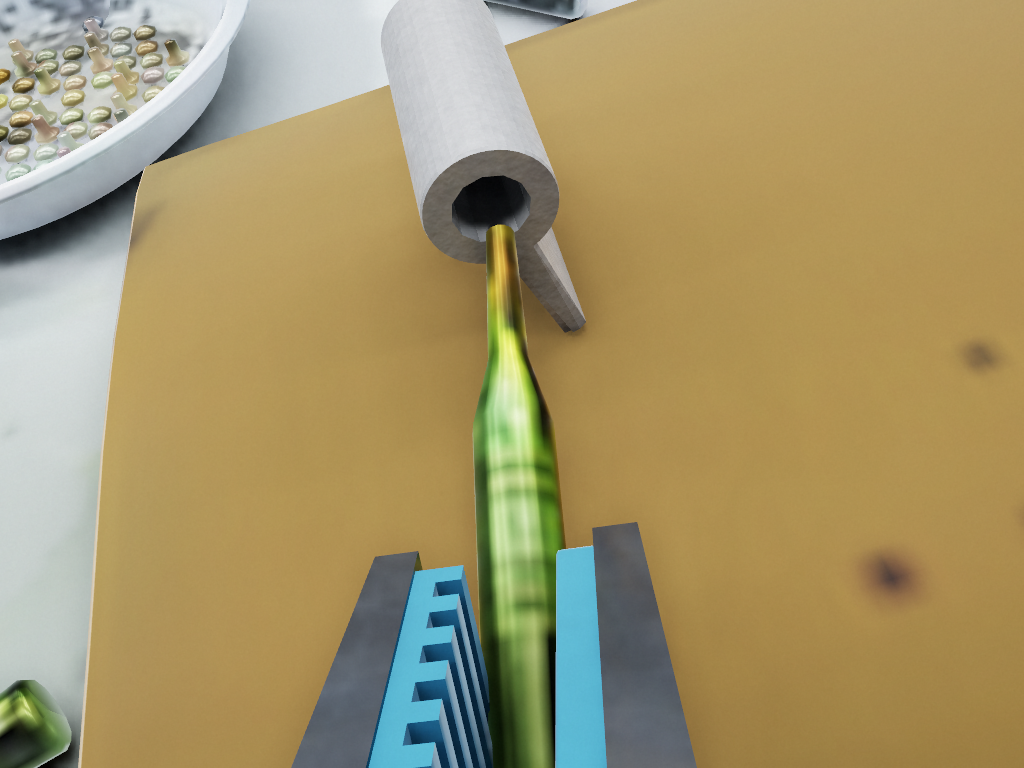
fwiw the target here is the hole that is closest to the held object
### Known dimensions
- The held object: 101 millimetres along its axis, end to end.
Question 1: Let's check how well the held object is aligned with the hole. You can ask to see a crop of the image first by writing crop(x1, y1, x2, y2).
crop(280, 120, 670, 510)
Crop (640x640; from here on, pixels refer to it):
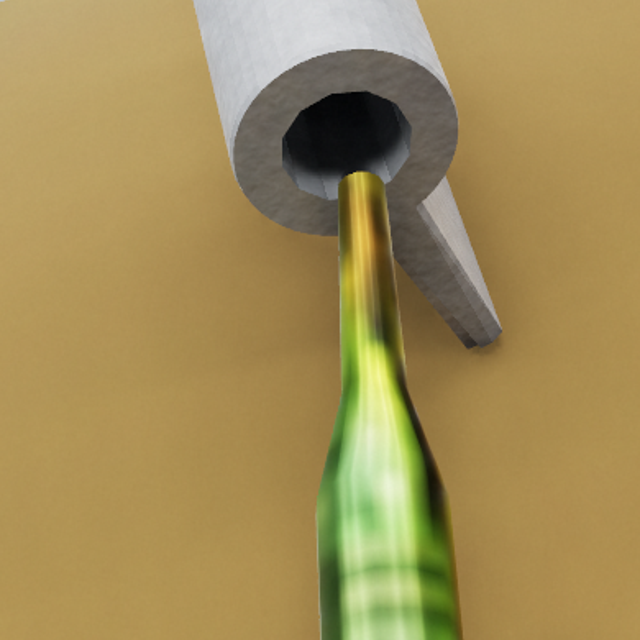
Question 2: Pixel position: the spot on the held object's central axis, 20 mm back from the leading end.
(377, 435)
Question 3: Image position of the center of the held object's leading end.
(361, 187)
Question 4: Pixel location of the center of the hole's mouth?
(346, 146)
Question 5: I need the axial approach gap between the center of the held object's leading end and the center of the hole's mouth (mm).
3
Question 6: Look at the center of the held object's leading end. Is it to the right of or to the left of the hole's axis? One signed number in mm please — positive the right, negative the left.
0
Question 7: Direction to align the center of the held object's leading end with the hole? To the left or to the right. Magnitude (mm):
0 mm
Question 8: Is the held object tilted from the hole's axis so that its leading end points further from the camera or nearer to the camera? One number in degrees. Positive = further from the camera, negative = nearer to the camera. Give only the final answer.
-7.1
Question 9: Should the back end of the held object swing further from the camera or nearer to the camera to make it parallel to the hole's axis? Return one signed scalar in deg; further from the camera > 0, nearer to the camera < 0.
-7.1
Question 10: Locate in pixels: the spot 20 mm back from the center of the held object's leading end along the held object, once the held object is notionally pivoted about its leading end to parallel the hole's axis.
(426, 397)
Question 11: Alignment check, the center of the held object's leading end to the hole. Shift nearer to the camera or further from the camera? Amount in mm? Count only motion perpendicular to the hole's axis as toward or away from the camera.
2 mm nearer
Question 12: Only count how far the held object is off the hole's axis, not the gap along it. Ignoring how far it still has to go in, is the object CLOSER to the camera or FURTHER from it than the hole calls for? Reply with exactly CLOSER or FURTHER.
FURTHER
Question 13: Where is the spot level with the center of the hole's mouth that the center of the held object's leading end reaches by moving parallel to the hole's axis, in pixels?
(354, 164)
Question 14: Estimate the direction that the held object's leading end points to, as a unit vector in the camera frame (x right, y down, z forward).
[-0.06, -0.83, 0.56]
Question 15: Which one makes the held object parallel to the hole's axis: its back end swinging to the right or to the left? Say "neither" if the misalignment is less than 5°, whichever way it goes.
Right
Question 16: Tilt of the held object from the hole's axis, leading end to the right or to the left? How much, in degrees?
10.0° right
